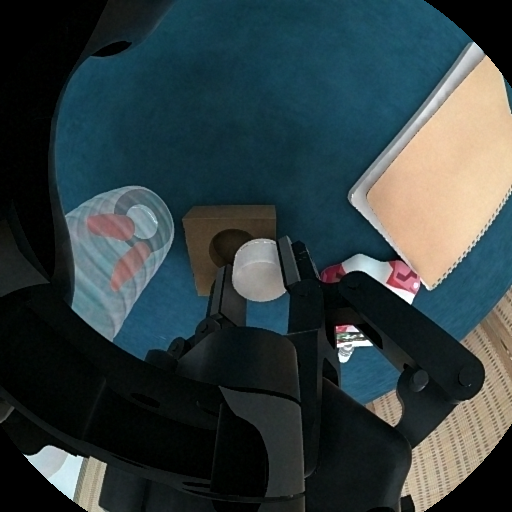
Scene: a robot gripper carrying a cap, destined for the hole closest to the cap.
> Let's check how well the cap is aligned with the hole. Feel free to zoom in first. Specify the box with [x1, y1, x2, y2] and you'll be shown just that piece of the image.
[170, 180, 350, 360]
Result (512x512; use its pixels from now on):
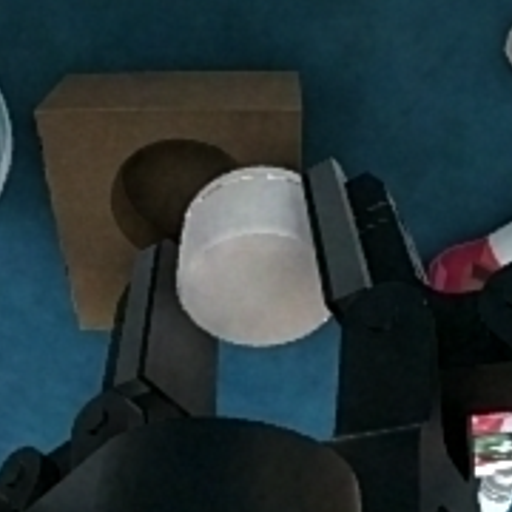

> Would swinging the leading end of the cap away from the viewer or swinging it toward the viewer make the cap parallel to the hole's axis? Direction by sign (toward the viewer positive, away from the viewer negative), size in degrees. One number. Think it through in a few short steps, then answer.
Leading end at (259, 229)
20 mm back along its center line: (261, 294)
If it were straight, that would be at (256, 287)
The difference has a component of 6.7 px away from the viewer
At about 4.12 px/mm, that's 6.7 / 4.12 = 1.6 mm
Its back end leans asin(1.6 / 20) = 5° that way, so its leading end points toward the viewer
Answer: -5

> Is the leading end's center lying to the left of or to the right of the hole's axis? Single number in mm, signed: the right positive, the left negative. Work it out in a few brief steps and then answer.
Leading end at (259, 229), hole at (183, 206)
Gap along the axis ≈ 5.7 mm
Pushed straight in, it lands at (259, 215)
Its miss has a component of 77.1 px to the right
Scale that way ≈ 4.48 px/mm
Offset = 77.1 / 4.48 = 17.2 mm
Answer: +17.2
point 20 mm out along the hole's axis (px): (170, 259)
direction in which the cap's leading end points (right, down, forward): [-0.01, -0.60, 0.80]
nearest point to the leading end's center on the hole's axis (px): (179, 220)
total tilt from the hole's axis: 6°
